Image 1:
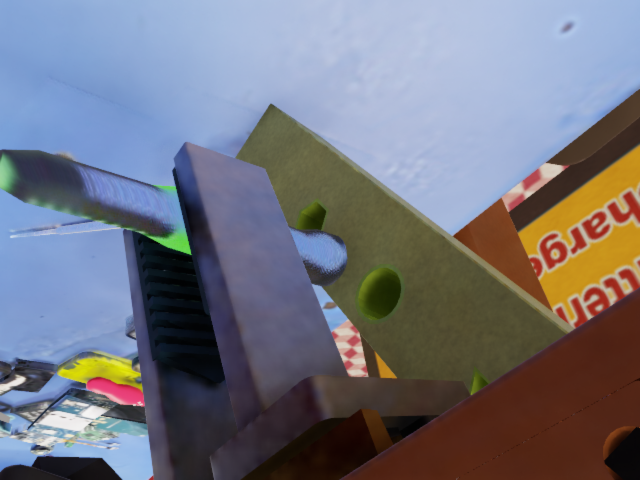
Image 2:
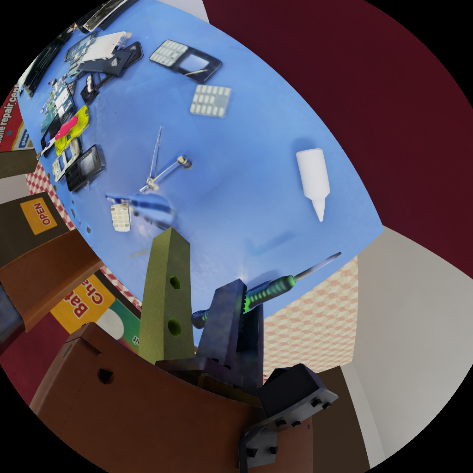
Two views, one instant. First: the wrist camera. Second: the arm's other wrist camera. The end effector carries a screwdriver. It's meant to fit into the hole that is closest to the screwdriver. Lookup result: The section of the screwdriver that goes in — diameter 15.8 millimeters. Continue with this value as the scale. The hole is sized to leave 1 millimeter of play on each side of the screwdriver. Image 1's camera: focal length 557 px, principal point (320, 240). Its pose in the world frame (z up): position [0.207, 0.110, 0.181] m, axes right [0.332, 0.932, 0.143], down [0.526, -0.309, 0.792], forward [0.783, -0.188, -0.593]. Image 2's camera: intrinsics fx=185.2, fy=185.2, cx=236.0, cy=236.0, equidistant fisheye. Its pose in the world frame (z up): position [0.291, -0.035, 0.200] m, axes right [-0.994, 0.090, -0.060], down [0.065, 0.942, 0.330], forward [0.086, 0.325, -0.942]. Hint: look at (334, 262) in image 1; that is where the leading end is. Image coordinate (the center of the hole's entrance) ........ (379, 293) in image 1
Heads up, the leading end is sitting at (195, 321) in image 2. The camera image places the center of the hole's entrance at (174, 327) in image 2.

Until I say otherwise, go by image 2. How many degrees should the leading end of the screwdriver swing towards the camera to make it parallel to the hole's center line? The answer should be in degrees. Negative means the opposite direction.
7

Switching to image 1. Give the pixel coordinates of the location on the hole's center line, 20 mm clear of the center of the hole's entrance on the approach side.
(338, 274)

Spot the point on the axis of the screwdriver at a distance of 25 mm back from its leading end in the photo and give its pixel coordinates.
(268, 243)

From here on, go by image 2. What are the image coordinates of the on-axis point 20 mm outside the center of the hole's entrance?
(190, 322)

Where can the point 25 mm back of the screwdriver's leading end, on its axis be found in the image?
(217, 313)

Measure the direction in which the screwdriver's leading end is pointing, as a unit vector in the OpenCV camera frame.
[-0.81, 0.50, 0.32]

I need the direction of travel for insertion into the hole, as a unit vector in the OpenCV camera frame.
[-0.86, 0.45, 0.21]

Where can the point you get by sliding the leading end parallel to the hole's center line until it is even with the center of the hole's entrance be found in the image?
(176, 327)

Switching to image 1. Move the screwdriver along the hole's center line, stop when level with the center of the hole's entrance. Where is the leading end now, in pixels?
(382, 285)
